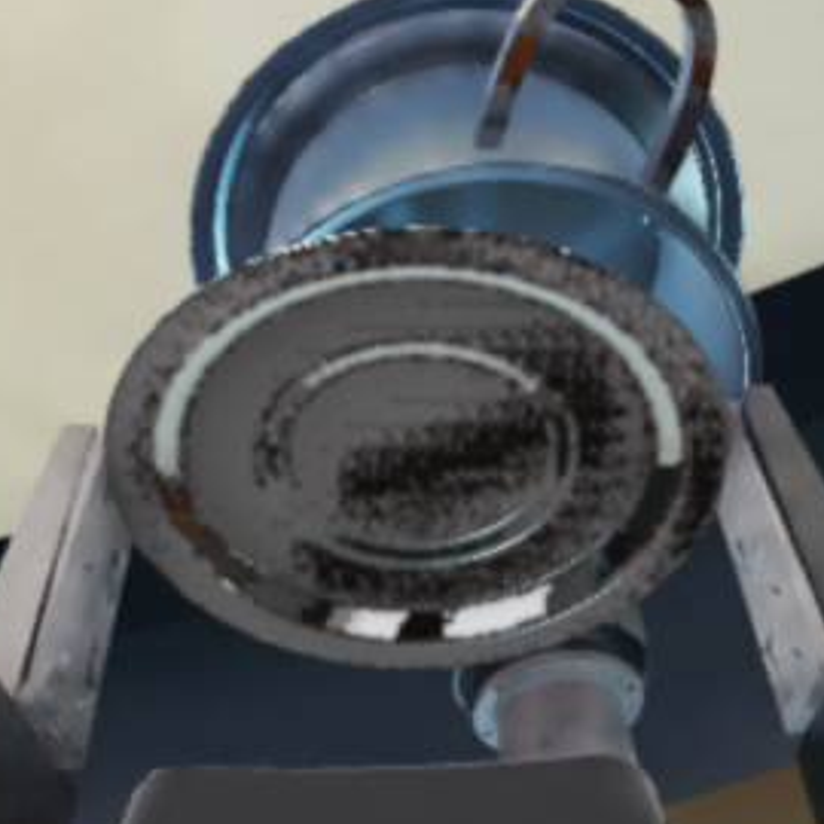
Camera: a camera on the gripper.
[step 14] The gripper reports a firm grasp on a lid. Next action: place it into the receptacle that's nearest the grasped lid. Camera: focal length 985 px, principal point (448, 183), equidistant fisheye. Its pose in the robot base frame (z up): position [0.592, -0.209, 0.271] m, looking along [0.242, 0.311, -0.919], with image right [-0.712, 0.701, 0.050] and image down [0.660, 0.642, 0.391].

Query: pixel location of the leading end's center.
(417, 454)
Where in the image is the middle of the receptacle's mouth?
(496, 418)
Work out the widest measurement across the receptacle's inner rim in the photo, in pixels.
503 px
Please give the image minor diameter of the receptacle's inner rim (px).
403 px
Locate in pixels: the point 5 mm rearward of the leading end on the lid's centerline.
(418, 483)
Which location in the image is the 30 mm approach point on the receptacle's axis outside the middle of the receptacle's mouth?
(523, 589)
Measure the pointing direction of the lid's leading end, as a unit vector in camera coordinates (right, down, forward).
[-0.04, -0.48, 0.87]
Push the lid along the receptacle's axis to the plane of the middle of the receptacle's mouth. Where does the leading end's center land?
(416, 426)
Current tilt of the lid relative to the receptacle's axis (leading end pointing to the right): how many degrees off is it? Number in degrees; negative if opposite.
+1
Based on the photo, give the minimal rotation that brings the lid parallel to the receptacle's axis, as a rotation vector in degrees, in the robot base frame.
[4, -5, 0]
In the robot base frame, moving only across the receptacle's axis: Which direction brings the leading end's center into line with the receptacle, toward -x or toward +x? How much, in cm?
-x, 0.8 cm
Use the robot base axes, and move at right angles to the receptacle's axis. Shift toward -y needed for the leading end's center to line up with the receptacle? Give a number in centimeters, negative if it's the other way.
-0.7
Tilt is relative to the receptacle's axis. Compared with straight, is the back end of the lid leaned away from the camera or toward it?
Away from the camera
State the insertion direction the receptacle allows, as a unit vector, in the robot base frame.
[0.00, 0.00, -1.00]
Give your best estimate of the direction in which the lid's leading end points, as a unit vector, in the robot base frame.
[-0.08, -0.07, -0.99]
